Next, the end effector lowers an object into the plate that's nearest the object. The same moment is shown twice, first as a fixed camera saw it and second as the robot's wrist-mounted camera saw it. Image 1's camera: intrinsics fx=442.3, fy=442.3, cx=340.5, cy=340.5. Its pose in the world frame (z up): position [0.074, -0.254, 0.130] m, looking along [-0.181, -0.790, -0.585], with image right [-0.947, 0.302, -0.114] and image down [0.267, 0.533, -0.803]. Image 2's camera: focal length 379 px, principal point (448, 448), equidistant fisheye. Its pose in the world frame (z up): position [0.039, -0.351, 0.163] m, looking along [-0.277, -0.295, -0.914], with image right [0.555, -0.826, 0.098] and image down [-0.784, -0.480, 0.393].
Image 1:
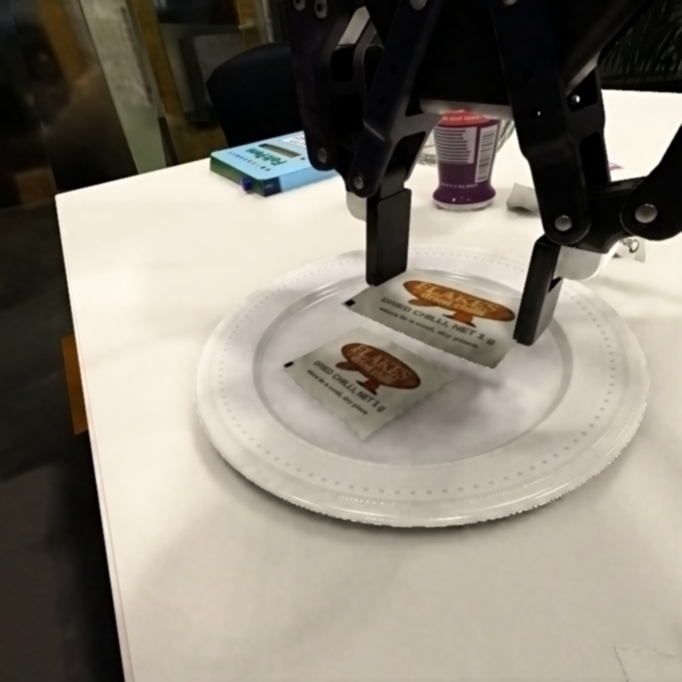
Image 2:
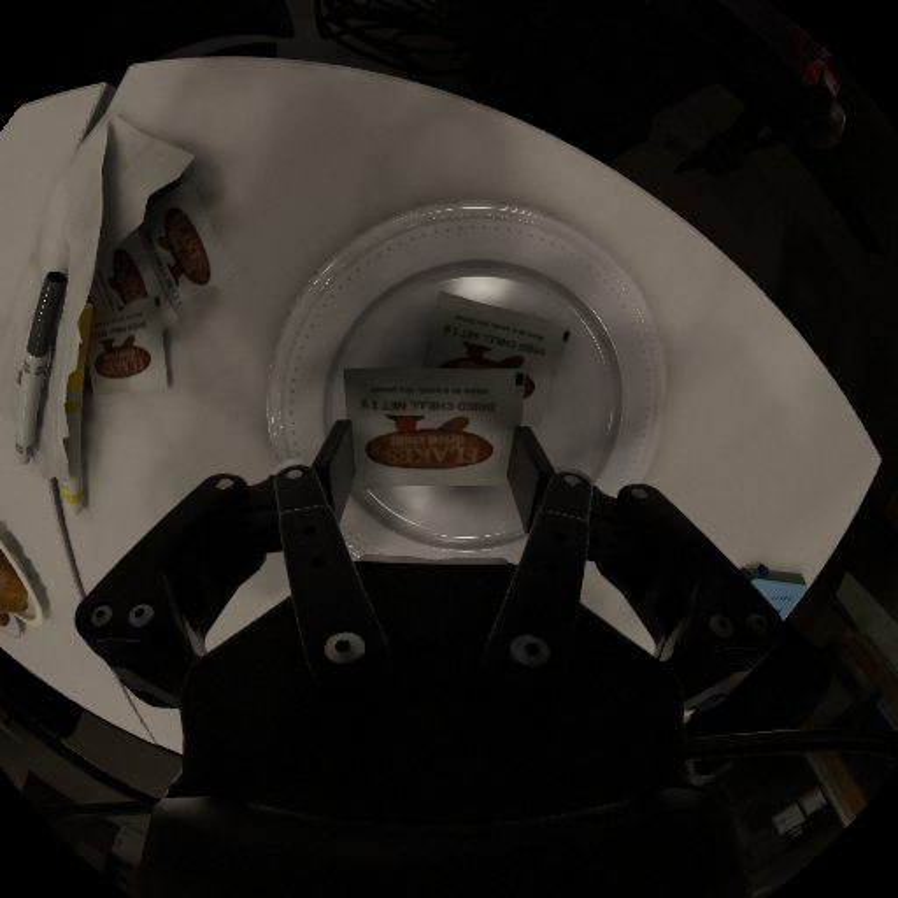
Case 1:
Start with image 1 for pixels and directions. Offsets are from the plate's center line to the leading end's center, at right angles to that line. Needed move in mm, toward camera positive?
-18 mm
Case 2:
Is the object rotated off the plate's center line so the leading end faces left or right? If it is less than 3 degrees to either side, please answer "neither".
left
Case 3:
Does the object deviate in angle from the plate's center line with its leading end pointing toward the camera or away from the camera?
toward
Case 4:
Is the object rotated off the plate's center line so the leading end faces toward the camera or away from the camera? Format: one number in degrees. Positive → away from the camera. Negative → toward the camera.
-2
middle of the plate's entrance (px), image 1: (403, 330)
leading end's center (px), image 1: (442, 311)
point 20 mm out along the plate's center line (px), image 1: (401, 292)
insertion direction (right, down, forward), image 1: [0.11, 0.80, 0.59]
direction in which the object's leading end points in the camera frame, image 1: [0.03, 0.82, 0.57]
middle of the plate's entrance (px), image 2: (484, 427)
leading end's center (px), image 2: (433, 430)
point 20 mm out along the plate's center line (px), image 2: (494, 444)
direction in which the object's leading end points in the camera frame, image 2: [-0.04, -0.46, 0.89]
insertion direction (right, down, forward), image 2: [-0.10, -0.39, 0.91]
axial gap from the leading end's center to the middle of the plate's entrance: 22 mm
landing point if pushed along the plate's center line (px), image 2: (430, 411)
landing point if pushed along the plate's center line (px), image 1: (441, 355)
